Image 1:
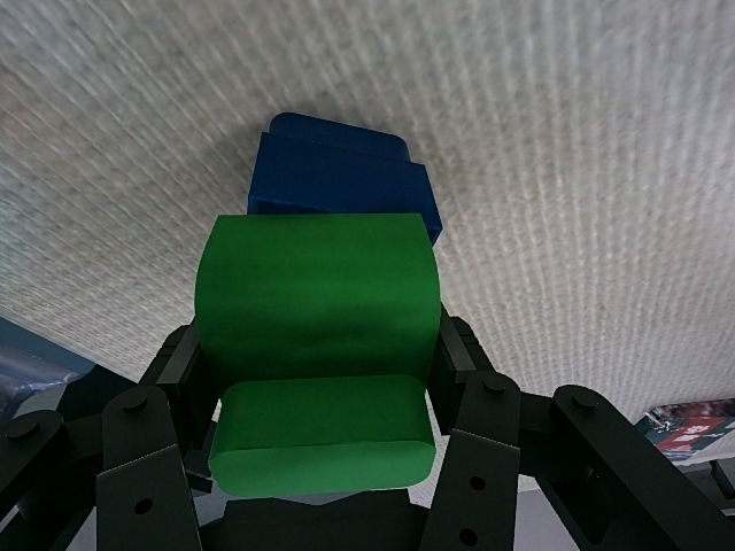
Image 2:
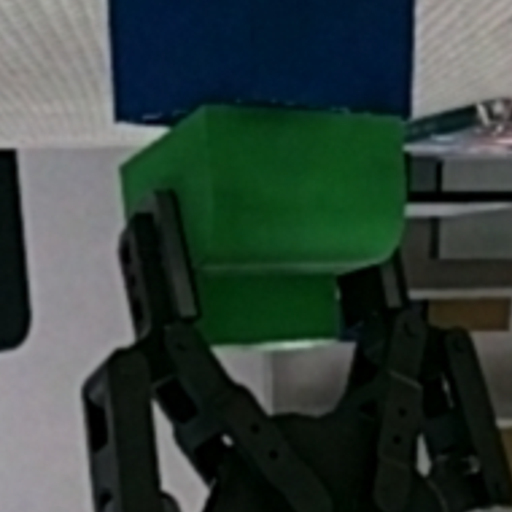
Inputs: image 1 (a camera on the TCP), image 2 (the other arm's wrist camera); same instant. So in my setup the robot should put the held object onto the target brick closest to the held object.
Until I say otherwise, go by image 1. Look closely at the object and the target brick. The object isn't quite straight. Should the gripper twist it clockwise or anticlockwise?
clockwise
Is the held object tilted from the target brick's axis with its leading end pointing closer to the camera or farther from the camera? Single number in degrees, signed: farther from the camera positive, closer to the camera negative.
+9
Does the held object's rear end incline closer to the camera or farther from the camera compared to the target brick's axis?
closer
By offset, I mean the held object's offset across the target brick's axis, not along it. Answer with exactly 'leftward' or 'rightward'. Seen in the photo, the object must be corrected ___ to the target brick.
rightward
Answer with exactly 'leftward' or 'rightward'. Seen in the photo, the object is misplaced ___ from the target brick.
leftward
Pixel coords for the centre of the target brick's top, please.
(331, 277)
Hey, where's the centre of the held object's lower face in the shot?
(325, 289)
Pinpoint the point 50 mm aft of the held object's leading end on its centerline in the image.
(323, 415)
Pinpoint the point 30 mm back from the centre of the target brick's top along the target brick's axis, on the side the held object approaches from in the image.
(332, 347)
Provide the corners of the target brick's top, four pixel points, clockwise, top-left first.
(248, 194), (443, 227), (387, 332), (240, 317)
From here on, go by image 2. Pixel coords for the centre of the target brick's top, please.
(261, 120)
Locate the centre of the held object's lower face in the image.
(254, 142)
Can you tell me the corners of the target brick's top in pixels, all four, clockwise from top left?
(113, 123), (253, 98), (412, 118), (268, 137)
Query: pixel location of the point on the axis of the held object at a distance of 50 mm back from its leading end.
(270, 318)
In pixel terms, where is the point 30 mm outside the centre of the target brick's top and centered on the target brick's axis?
(263, 230)
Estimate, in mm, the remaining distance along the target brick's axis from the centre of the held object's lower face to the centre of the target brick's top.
5.8 mm
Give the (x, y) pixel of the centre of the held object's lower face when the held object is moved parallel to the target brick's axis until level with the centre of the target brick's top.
(254, 120)
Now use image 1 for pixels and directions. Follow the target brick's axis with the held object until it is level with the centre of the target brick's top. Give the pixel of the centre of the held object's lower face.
(325, 277)
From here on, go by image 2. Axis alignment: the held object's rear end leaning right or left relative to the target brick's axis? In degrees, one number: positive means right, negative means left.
+5
